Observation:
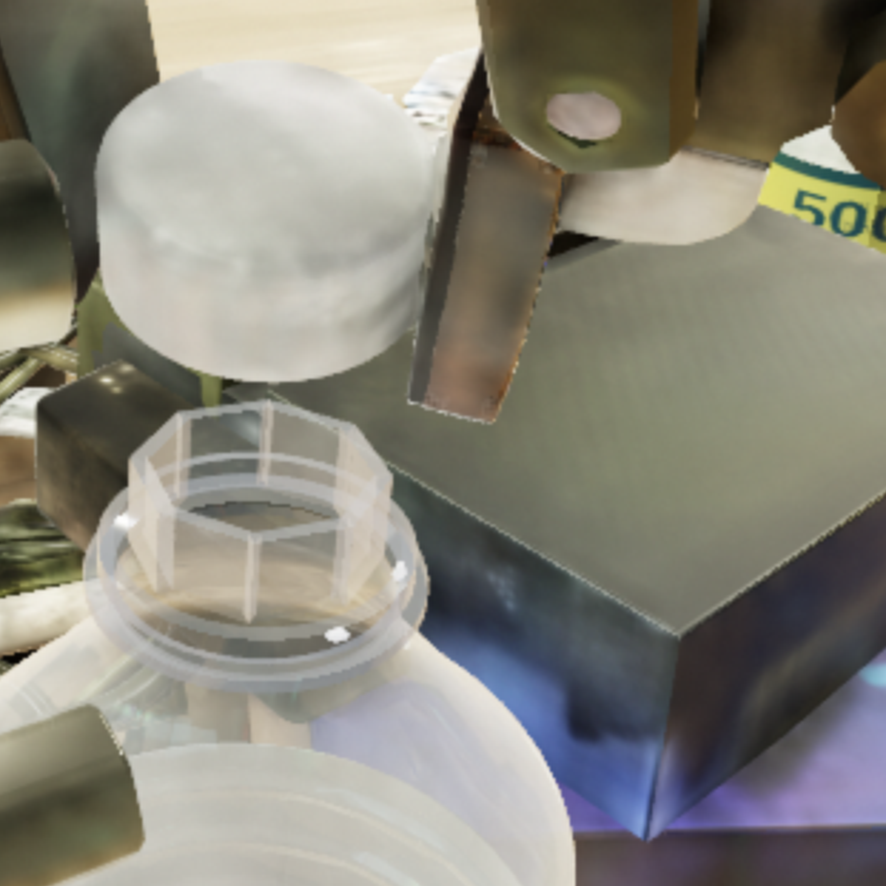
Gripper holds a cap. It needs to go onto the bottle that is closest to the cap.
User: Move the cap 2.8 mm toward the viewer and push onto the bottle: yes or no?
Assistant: No. Swing the cap's top 16 degrees away from the viewer, pivoting on its bottom. Then make that move, and guide it straight on.

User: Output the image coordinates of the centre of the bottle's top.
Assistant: x=262, y=467

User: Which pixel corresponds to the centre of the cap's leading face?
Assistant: x=266, y=261

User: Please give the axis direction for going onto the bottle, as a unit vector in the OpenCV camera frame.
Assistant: [-0.09, 0.89, 0.46]

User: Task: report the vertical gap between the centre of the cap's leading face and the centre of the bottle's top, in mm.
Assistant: 17.7 mm

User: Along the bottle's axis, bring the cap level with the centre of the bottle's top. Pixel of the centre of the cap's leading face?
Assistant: x=254, y=448

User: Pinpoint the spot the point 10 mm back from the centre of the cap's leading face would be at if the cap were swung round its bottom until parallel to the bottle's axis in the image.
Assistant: x=274, y=146
